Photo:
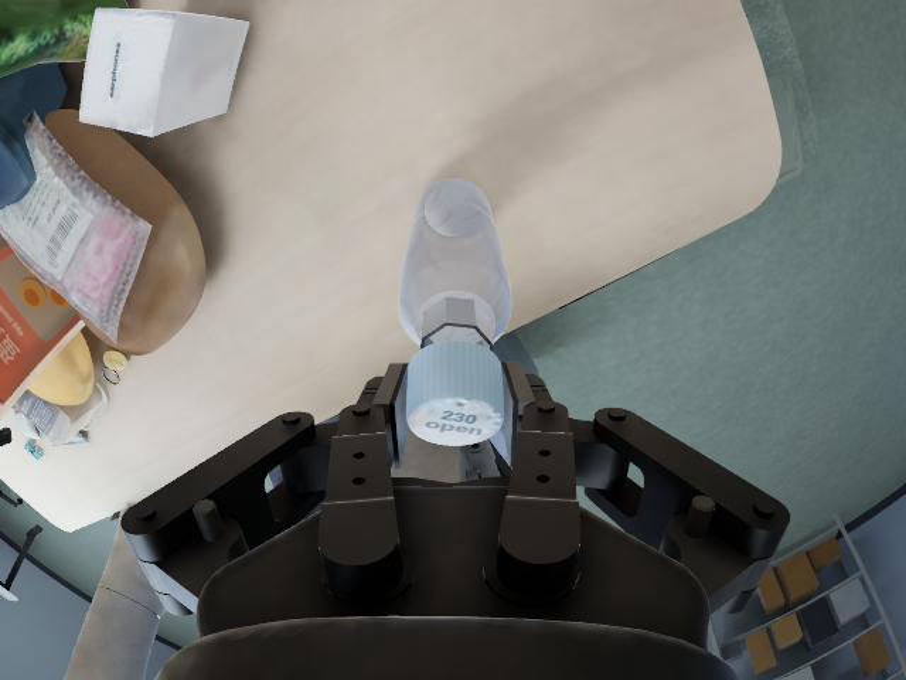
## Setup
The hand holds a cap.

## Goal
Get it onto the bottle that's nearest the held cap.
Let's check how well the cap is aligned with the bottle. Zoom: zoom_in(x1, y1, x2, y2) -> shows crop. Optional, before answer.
zoom_in(370, 280, 550, 460)
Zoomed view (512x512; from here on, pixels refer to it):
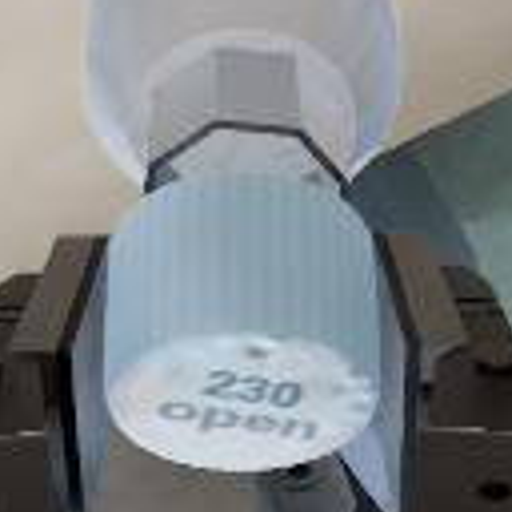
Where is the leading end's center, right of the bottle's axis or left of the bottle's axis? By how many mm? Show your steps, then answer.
Leading end at (241, 256), bottle at (245, 209)
Gap along the axis ≈ 6.5 mm
Pushed straight on, it lands at (241, 224)
Its miss has a component of 4.2 px left
Scale that way ≈ 7.64 px/mm
Offset = 4.2 / 7.64 = 0.5 mm
Answer: Left, 0.5 mm
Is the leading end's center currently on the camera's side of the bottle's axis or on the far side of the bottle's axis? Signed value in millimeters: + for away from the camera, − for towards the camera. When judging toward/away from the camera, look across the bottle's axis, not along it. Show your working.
Leading end at (241, 256), bottle at (245, 209)
Gap along the axis ≈ 6.5 mm
Pushed straight on, it lands at (241, 224)
Its miss has a component of 15.2 px away from the camera
Scale that way ≈ 6.14 px/mm
Offset = 15.2 / 6.14 = 2.5 mm
Answer: +2.5
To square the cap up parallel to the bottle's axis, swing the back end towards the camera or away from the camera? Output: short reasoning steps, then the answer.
Leading end at (241, 256)
20 mm back along its center line: (241, 391)
If it were straight, that would be at (243, 366)
The difference has a component of 28.4 px away from the camera
At about 6.16 px/mm, that's 28.4 / 6.16 = 4.6 mm
Its back end leans asin(4.6 / 20) = 13° that way, so its leading end points towards the camera
Answer: Towards
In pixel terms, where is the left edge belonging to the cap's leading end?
(109, 257)
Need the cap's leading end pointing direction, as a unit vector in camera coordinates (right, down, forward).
[0.00, -0.75, 0.67]
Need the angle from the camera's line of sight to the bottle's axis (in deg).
37 degrees
